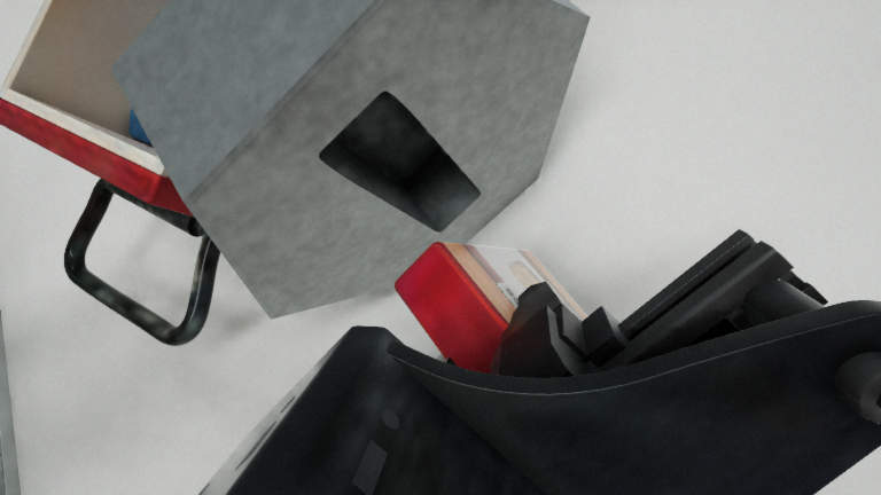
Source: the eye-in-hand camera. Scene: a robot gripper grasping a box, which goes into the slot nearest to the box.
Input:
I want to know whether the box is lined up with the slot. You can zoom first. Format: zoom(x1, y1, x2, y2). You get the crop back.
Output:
zoom(170, 0, 570, 400)
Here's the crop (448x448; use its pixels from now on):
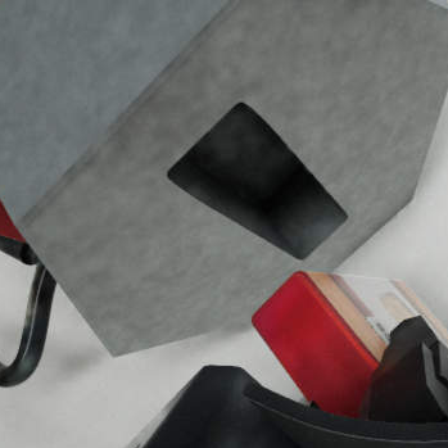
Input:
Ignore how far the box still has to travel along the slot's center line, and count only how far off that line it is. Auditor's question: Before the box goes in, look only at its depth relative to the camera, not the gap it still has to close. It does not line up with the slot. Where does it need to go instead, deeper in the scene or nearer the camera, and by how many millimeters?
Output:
Nearer the camera, 15 mm
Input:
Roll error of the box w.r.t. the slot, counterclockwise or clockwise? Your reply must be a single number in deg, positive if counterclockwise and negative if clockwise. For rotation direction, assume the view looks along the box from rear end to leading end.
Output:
10.6
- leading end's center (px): (340, 294)
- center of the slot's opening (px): (280, 202)
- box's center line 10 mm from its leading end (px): (363, 321)
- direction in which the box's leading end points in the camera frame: [-0.59, -0.73, 0.34]
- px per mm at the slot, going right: 3.8
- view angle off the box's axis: 74.4 deg
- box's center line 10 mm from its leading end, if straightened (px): (362, 321)
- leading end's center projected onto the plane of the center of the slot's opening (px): (287, 230)
